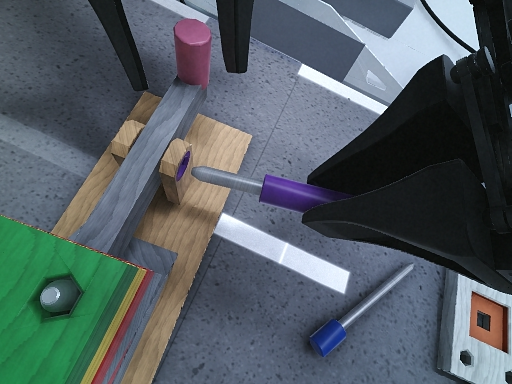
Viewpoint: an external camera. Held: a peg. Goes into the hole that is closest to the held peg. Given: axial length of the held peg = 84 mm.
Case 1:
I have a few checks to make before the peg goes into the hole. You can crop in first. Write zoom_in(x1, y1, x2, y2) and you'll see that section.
zoom_in(150, 110, 260, 220)
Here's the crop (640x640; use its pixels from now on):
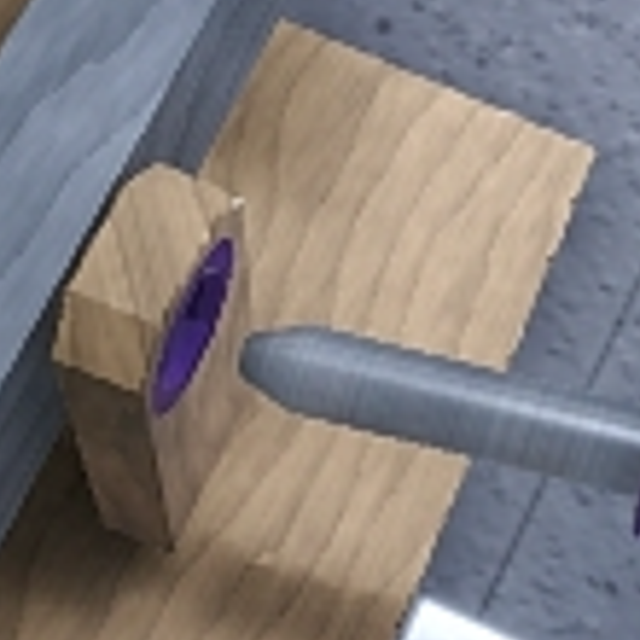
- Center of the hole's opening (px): [191, 326]
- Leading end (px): [245, 355]
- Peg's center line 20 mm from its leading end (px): [469, 410]
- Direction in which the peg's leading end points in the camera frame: [-0.97, -0.24, 0.00]
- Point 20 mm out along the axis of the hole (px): [402, 410]
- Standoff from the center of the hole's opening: 6.0 mm
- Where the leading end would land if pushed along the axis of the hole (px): [180, 328]
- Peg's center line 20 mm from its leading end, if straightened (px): [460, 441]

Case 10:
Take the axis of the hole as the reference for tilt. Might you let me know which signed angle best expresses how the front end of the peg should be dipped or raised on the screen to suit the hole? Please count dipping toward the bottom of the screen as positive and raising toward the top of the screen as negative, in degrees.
-8°

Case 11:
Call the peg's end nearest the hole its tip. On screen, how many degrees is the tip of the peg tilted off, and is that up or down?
8°, down

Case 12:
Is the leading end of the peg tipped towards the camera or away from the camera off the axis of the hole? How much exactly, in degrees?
4° away

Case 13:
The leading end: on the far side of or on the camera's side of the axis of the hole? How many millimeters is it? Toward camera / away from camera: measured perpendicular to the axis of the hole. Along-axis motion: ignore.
Can't tell exactly from this view: somewhere between 11.0 mm to the camera's side and 1.0 mm to the camera's side. I'd look again from closer, or from another side.
